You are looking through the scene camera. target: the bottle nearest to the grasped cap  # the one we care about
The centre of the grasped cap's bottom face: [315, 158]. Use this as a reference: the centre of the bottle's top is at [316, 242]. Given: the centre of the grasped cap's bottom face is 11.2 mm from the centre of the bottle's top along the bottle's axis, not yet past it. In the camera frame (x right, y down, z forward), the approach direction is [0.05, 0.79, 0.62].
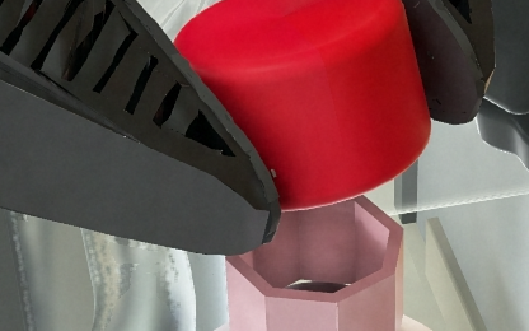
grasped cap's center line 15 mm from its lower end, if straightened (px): [311, 34]
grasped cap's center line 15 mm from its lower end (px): [284, 22]
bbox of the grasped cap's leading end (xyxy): [200, 105, 434, 217]
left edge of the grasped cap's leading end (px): [199, 181]
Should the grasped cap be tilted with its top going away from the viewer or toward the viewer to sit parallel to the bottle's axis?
toward
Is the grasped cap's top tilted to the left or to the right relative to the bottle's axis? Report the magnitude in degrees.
left, 10°
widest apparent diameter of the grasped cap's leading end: 238 px
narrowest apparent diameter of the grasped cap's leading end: 102 px
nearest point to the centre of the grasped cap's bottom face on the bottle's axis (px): [313, 157]
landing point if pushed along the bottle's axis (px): [319, 243]
